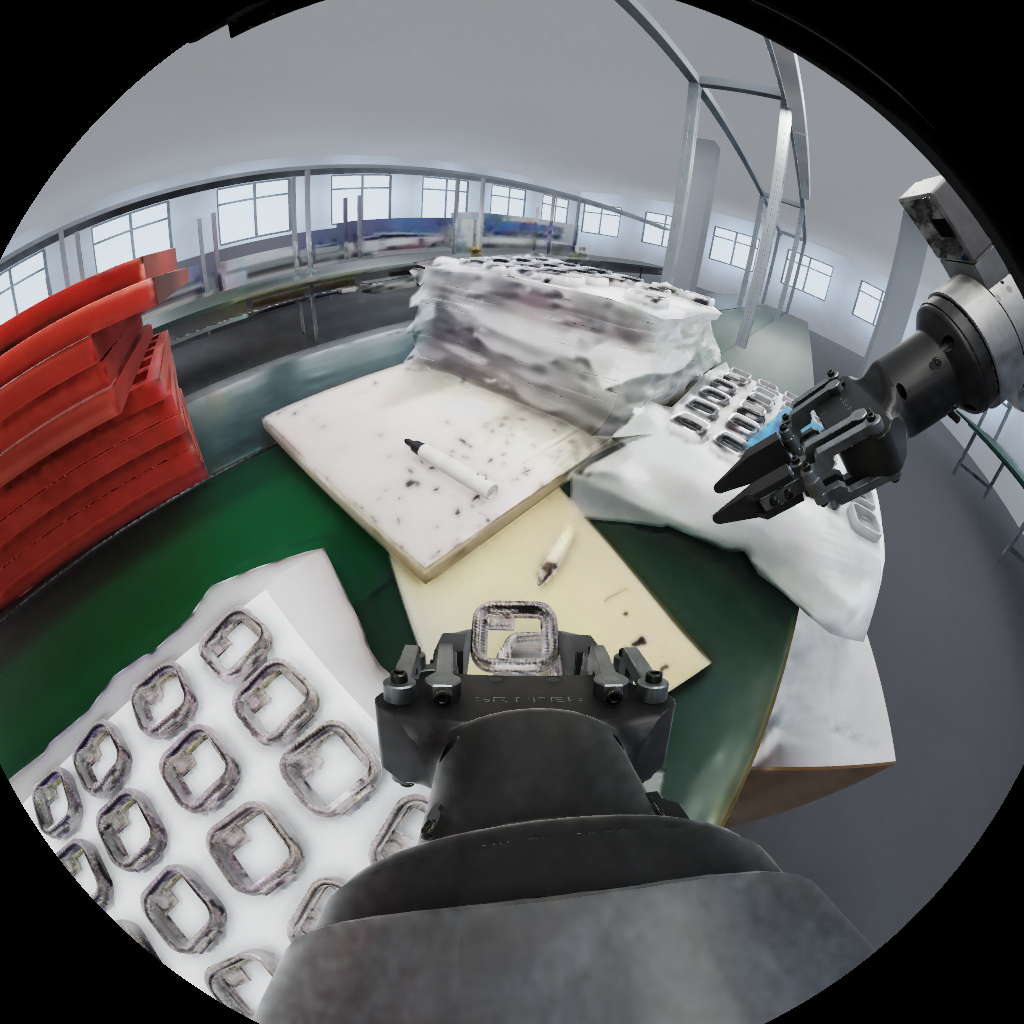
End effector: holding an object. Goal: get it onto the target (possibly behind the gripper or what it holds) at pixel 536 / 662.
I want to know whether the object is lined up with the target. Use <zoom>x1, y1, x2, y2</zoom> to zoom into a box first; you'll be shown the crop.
<zoom>380, 530, 600, 750</zoom>
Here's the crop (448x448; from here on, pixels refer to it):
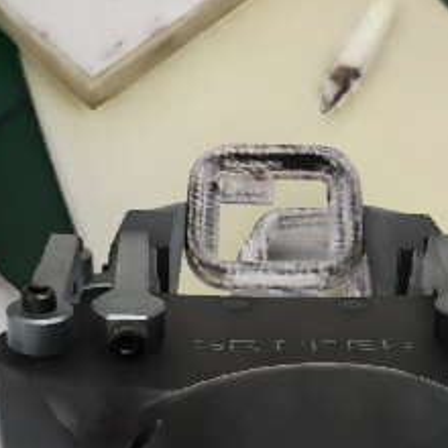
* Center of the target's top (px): (318, 270)
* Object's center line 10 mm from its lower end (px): (275, 208)
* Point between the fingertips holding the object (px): (273, 213)
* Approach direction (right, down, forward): [-0.07, 0.75, 0.65]
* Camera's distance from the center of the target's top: 25.7 cm
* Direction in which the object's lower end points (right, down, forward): [-0.04, 0.71, 0.70]
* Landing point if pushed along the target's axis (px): (267, 266)
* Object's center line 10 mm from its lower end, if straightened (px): (276, 206)
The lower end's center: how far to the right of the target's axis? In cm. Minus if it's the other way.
-1.59
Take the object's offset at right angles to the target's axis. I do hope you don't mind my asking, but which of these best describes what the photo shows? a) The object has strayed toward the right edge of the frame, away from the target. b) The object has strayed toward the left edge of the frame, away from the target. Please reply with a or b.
b
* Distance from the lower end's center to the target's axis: 1.61 cm
